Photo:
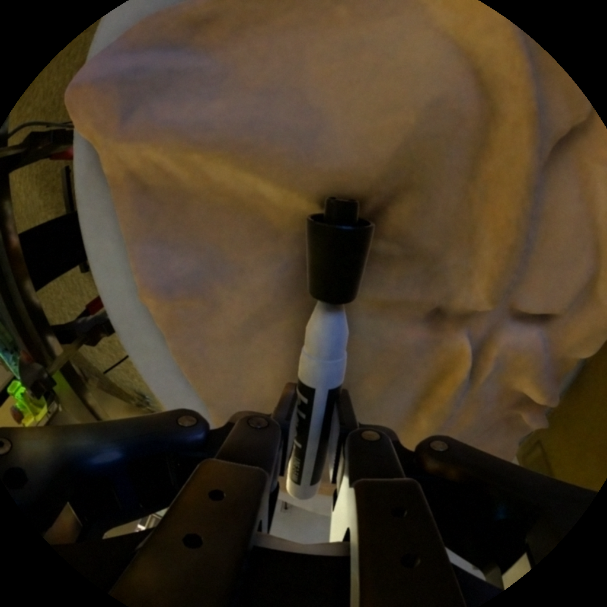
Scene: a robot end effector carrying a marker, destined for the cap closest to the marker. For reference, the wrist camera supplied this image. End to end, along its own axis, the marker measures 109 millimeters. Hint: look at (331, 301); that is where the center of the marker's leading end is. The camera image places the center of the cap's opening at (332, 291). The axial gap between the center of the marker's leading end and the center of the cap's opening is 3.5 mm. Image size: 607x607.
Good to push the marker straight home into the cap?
Not yet. Swing the marker's rear end 15 degrees further from the camera, pivoting on its leading end. Then slide it straight in.
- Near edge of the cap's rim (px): (331, 303)
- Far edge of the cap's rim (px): (333, 281)
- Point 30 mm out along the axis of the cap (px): (323, 360)
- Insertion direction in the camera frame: [0.05, -0.86, -0.51]
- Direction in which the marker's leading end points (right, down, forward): [0.09, -0.96, -0.28]
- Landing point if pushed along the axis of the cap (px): (332, 291)
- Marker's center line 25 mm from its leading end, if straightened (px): (323, 357)
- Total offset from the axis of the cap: 0.2 mm
